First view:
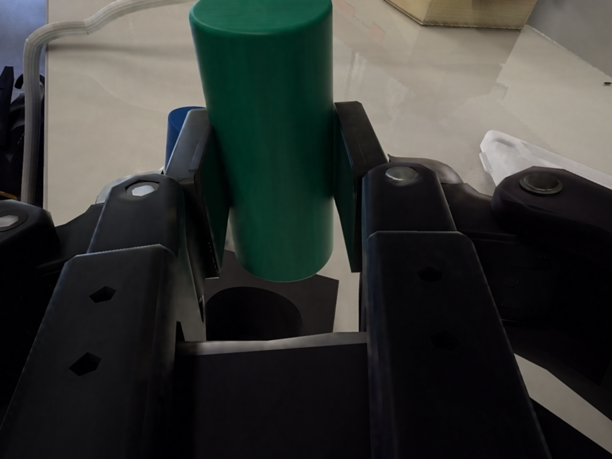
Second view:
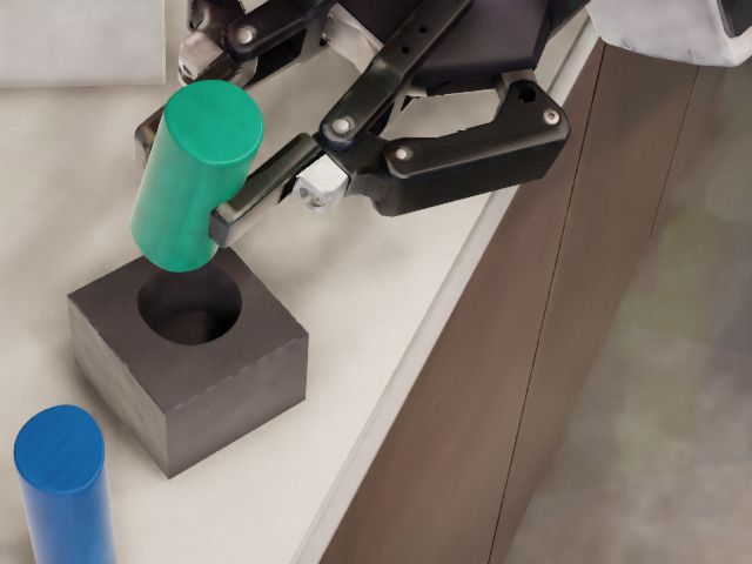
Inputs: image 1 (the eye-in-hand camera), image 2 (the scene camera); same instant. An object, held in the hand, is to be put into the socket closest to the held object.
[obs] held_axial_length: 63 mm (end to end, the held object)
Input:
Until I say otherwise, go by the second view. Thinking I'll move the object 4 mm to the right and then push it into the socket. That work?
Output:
Not yet. Tilt the object's back end 11° to the left and 11° further from the camera, pivoting on its lower end. Then make that move, and push it straight in.
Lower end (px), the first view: (285,245)
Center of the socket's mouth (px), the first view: (253,325)
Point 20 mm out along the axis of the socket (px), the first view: (264,282)
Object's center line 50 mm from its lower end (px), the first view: (268,70)
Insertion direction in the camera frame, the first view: [-0.23, 0.74, 0.64]
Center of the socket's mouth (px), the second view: (189,302)
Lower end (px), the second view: (175,232)
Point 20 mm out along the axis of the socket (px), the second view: (188,262)
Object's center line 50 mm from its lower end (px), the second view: (206,145)
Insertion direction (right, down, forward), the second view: [-0.06, 0.63, 0.78]
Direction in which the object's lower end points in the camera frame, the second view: [-0.27, 0.46, 0.85]
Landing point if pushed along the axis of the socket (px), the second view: (178,300)
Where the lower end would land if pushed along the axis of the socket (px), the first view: (264,321)
